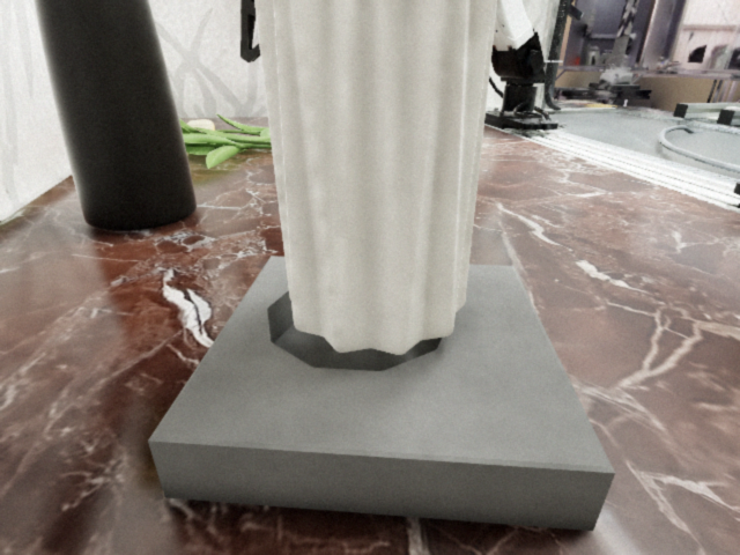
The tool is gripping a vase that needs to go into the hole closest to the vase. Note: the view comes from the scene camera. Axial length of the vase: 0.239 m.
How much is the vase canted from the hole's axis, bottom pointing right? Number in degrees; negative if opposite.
1
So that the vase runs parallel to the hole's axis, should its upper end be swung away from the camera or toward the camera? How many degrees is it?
Away, 1°
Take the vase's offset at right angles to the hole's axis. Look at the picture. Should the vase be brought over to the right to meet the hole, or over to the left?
left
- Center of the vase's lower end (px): (376, 305)
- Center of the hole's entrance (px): (358, 312)
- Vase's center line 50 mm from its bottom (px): (375, 204)
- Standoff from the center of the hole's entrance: 5 mm
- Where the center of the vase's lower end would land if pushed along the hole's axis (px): (375, 313)
